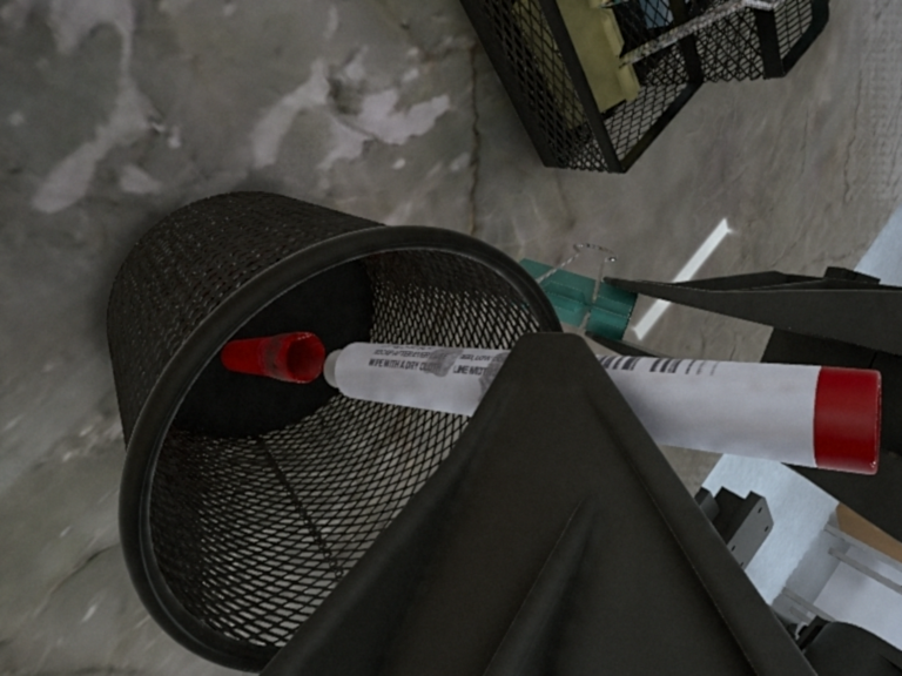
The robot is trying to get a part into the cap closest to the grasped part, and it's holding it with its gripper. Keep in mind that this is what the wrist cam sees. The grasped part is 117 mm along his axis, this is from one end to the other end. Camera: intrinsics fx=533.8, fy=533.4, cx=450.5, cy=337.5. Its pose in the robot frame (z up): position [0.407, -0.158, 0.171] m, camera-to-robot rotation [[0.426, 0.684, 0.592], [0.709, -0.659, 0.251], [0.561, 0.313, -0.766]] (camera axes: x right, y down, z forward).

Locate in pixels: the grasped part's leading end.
(320, 366)
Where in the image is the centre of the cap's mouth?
(305, 357)
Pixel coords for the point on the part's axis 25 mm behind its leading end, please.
(383, 373)
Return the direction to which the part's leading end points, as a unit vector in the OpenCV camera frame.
[-0.76, -0.02, 0.65]
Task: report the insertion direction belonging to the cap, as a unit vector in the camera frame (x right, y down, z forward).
[-0.81, 0.01, 0.58]
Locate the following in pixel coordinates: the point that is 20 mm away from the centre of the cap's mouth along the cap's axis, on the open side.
(357, 358)
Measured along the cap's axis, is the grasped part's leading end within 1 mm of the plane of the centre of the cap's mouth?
No
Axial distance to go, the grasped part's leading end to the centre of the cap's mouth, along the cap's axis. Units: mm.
6.7 mm
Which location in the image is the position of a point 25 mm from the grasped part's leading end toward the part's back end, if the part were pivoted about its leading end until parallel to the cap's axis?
(390, 369)
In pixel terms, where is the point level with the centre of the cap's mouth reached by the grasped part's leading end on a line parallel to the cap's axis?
(304, 366)
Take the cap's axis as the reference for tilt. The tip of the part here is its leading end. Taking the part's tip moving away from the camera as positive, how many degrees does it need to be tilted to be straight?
-5.2°
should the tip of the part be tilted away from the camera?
no
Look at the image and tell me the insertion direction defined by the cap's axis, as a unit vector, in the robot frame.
[0.00, -0.44, -0.90]
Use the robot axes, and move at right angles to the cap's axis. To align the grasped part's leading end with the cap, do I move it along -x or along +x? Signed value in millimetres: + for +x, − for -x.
-1.4
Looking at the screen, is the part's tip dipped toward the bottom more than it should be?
No
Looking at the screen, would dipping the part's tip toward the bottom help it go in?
Yes
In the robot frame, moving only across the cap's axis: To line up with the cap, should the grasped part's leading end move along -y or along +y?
+y
